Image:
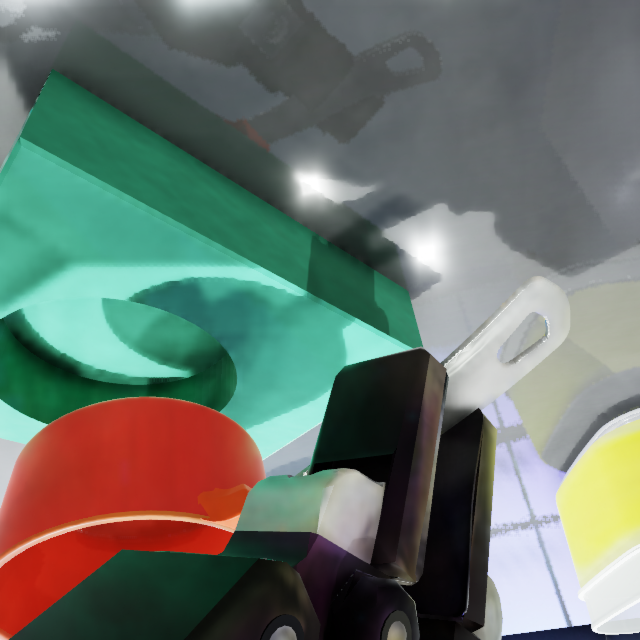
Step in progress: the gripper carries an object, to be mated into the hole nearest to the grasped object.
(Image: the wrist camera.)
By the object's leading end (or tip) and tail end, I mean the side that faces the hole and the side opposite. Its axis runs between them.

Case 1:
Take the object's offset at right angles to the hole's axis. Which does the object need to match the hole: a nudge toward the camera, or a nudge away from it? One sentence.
It needs a nudge toward the camera.

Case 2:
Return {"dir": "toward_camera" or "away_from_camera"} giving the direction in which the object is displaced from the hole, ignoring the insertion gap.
{"dir": "away_from_camera"}

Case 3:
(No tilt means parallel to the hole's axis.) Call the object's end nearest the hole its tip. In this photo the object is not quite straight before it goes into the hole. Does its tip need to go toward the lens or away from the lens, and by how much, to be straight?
Toward the lens, 12°

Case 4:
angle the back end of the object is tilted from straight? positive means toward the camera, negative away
+12°

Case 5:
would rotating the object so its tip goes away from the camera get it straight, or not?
no

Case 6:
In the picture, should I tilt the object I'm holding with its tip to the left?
No

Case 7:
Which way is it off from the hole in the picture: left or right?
Right

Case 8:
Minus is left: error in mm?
11.2 mm

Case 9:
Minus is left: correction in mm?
-11.2 mm
